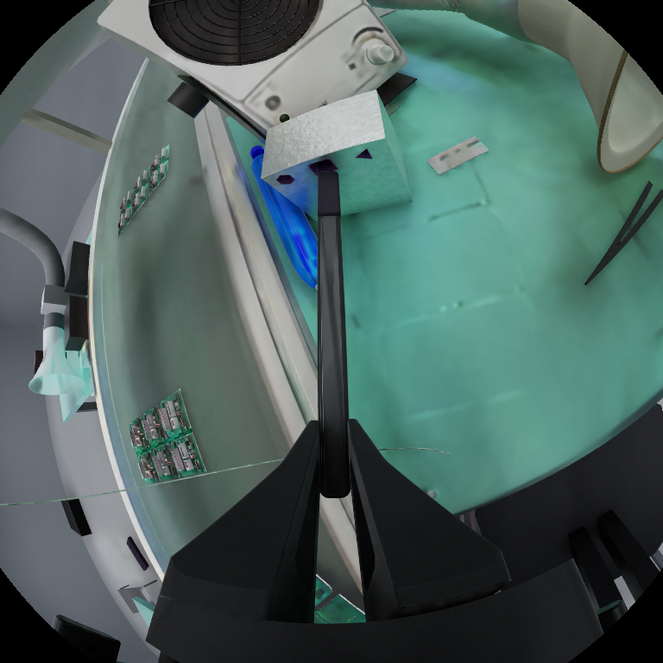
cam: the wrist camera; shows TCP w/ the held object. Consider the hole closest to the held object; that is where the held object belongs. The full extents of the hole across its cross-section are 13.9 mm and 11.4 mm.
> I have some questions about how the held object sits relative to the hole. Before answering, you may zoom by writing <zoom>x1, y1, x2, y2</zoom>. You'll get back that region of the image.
<zoom>280, 130, 410, 260</zoom>
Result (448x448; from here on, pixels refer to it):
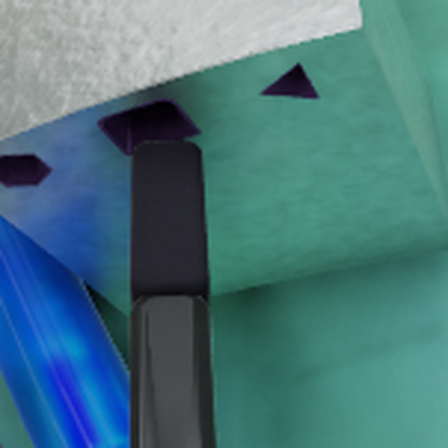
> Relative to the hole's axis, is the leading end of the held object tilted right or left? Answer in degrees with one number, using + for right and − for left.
0.0
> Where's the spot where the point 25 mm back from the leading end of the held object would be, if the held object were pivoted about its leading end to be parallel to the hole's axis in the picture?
(169, 273)
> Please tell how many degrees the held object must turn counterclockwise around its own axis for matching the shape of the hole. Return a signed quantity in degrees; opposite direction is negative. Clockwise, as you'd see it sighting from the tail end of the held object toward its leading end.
25.4
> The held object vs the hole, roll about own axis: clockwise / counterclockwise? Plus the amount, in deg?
25.4° clockwise
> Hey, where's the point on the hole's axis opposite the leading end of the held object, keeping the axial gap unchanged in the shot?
(148, 141)
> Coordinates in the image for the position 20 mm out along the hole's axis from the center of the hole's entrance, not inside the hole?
(148, 216)
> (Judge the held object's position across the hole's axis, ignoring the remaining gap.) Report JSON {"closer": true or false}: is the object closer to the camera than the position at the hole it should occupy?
{"closer": false}
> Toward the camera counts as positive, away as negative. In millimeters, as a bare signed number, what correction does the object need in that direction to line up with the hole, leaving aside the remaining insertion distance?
5.0
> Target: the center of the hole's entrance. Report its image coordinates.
(147, 126)
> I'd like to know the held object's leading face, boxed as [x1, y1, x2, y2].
[133, 136, 199, 179]
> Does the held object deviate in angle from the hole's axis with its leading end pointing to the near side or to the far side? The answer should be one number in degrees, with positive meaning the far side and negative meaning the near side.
14.3
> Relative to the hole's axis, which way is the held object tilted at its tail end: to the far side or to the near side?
Near side
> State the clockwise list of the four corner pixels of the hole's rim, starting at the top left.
(97, 121), (168, 98), (197, 133), (128, 153)
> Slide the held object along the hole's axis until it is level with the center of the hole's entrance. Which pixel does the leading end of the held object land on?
(166, 143)
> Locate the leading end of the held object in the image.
(167, 158)
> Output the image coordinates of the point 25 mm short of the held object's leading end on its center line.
(169, 251)
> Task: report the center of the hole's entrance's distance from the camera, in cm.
18.1 cm
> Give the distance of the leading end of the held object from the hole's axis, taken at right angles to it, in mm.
6.0
